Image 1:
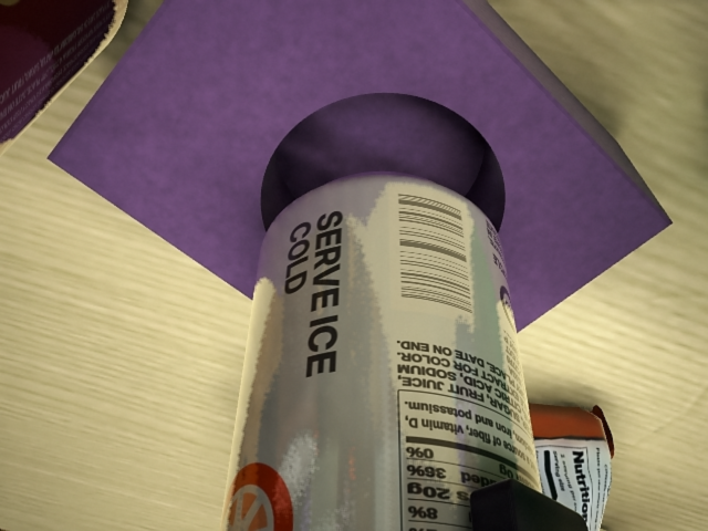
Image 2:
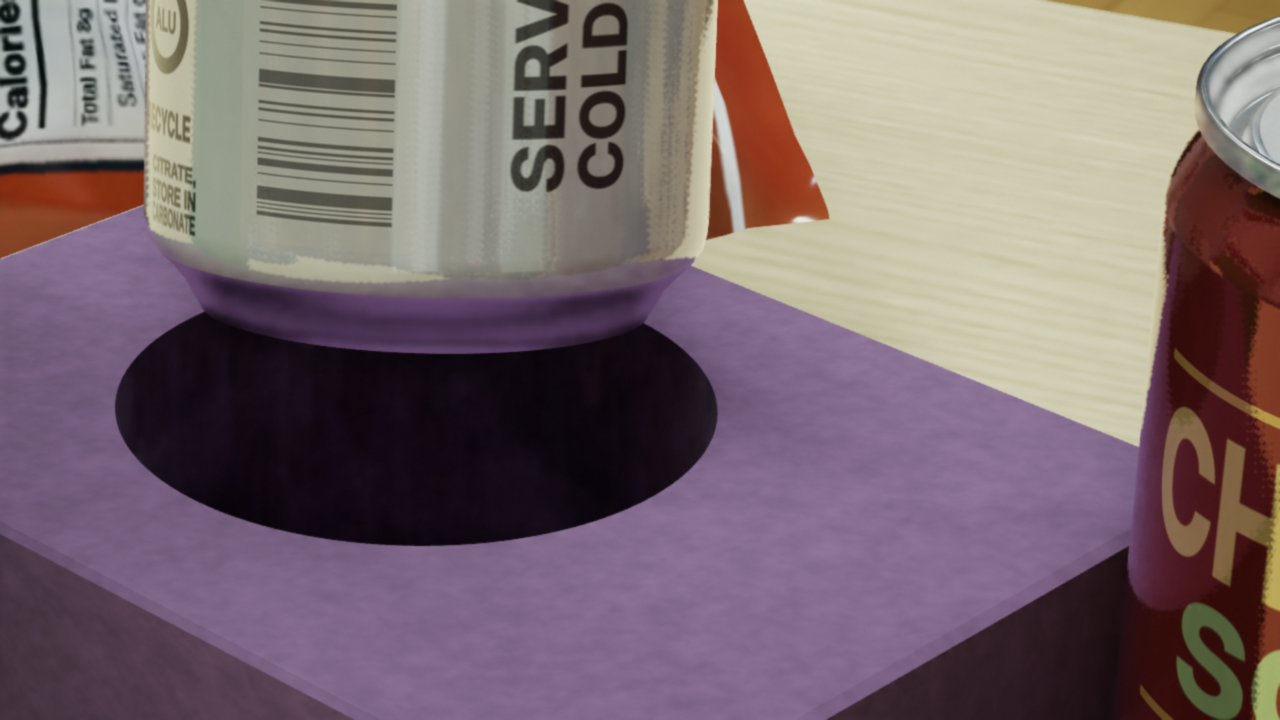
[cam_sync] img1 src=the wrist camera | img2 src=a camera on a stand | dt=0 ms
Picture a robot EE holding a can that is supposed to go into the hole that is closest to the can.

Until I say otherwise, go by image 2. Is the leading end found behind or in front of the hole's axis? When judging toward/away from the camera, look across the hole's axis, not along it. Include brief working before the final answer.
Image 2: leading end at [424, 309], hole at [417, 401]
Image 1: leading end at [380, 240], hole at [382, 209]
Let g be the gap along the axis, d the offset away from image 2's camera, and s the offset to the right in image 2
s ≈ 0.6 mm
In image 2 it looks 9.4 mm out along the axis: 0.89 g + 0.45 d = 9.4
In image 1 it looks 7.6 mm out along the axis: 0.51 g + 0.86 d - 0.03 s = 7.6
Solving: g = 8.7 mm, d = 3.7 mm
=> Behind
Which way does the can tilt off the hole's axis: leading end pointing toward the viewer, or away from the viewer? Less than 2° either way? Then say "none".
Toward
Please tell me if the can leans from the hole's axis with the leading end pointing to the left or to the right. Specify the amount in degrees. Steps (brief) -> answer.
Leading end at [424, 309]
30 mm back along its center line: [432, 18]
If it were straight, that would be at [428, 37]
The difference has a component of 4.1 px to the right
At about 9.98 px/mm, that's 4.1 / 9.98 = 0.4 mm
Its back end leans asin(0.4 / 30) = 1° that way, so its leading end points to the left
=> Left, 1°
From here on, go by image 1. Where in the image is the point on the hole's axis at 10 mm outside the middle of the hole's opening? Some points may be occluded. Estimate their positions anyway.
[383, 230]
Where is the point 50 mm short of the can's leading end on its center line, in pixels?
[381, 424]
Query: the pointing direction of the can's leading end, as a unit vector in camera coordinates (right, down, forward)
[0.02, -0.76, 0.65]
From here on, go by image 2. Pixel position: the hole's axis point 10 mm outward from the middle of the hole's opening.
[418, 313]
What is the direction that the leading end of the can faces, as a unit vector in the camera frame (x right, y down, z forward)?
[-0.04, 0.98, 0.21]
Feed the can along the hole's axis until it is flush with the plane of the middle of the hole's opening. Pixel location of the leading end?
[423, 385]
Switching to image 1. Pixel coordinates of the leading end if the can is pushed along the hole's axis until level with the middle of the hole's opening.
[380, 221]
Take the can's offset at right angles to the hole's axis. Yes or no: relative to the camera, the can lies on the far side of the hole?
Yes
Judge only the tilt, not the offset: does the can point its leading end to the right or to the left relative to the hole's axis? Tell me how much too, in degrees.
Right, 1°
